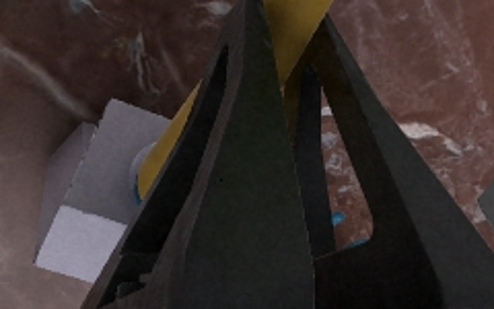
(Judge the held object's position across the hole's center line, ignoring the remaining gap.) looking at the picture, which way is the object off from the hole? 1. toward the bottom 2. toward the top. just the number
1
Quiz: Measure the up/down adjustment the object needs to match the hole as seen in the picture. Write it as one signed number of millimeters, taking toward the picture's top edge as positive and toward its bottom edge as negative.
+8.8 mm
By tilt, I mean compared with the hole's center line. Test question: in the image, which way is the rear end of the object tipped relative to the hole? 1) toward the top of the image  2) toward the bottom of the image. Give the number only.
1
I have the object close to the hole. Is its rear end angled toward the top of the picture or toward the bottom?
Top
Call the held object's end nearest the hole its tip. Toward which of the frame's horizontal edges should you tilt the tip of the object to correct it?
Toward the top edge
